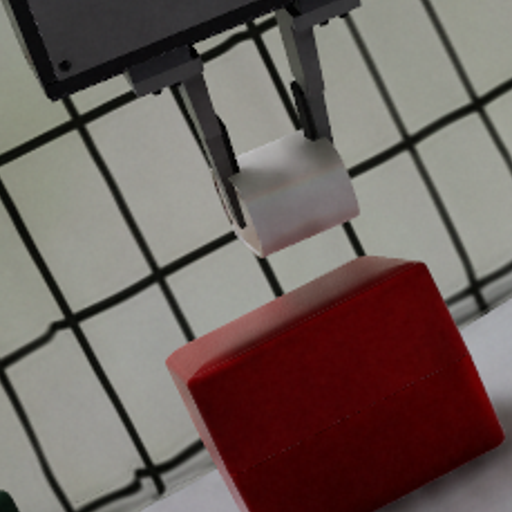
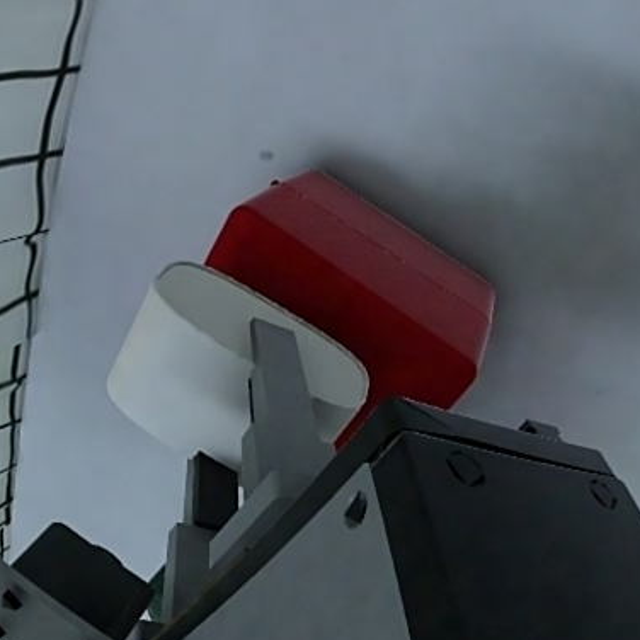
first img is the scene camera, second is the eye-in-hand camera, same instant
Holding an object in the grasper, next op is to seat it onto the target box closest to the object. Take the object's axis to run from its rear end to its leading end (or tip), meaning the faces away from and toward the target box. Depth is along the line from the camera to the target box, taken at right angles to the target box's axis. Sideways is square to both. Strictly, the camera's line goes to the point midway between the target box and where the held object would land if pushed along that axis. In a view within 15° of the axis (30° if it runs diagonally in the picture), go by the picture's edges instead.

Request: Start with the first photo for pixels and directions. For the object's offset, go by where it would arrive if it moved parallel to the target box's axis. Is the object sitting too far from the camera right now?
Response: Yes
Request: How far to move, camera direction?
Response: 18 mm toward the camera.
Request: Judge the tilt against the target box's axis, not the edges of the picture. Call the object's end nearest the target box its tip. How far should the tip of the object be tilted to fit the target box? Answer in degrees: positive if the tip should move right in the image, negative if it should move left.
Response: +5°
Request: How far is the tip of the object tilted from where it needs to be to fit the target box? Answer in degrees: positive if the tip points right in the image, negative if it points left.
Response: -5°
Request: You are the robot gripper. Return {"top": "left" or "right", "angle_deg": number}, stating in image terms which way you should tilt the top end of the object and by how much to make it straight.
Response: {"top": "left", "angle_deg": 5}
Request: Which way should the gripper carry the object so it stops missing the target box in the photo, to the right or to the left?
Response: It should carry it to the left.
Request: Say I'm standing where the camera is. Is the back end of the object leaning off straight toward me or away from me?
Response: Toward
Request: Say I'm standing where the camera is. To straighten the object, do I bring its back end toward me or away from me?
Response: Away
